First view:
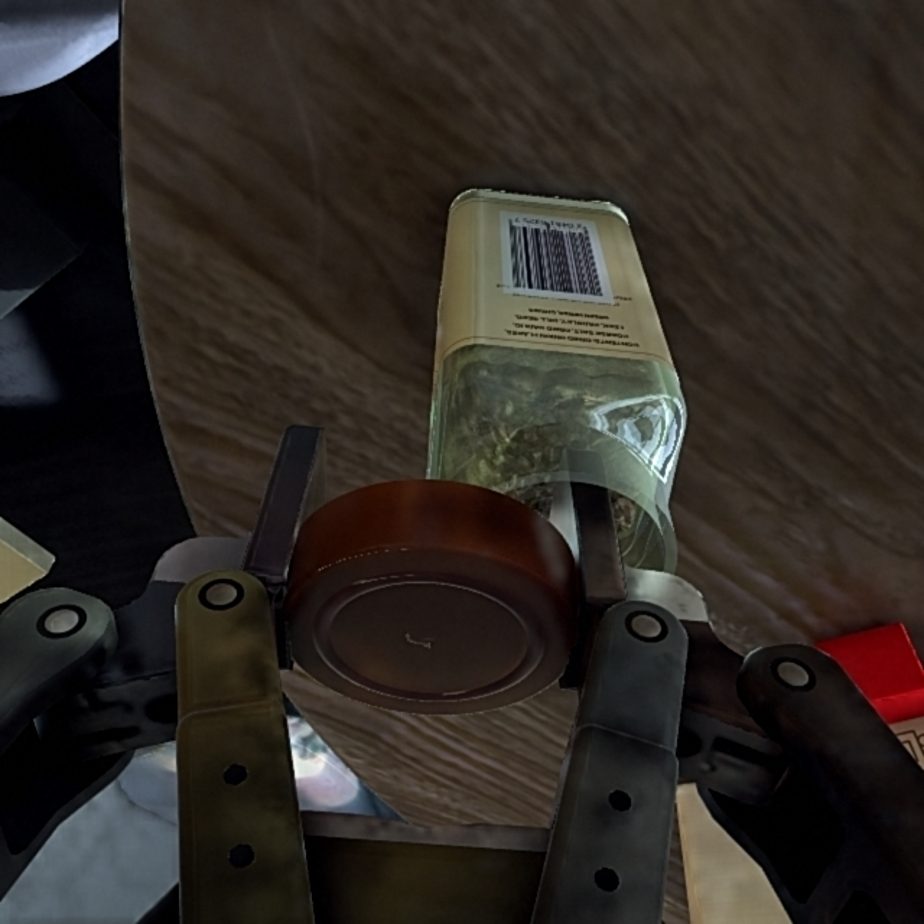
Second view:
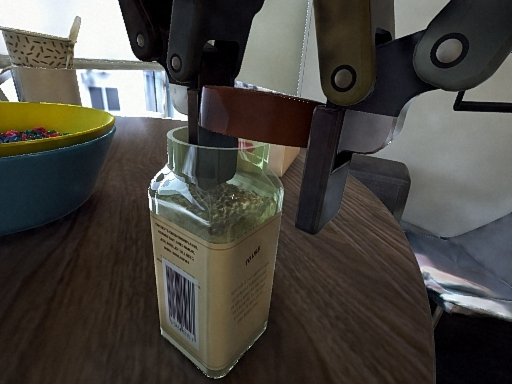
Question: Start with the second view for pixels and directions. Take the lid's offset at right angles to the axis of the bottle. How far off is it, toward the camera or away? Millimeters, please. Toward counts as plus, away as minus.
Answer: +12 mm

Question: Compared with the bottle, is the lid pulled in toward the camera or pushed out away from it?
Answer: Pulled in

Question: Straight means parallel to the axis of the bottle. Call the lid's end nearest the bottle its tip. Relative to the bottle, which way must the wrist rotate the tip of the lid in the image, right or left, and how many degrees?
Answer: Right, 5 degrees

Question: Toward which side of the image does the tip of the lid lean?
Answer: Left

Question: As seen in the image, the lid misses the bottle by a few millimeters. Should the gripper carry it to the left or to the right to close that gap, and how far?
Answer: To the left, 16 mm

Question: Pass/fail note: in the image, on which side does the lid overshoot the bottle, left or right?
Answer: Right

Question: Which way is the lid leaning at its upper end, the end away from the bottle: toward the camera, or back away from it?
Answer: Back away from it
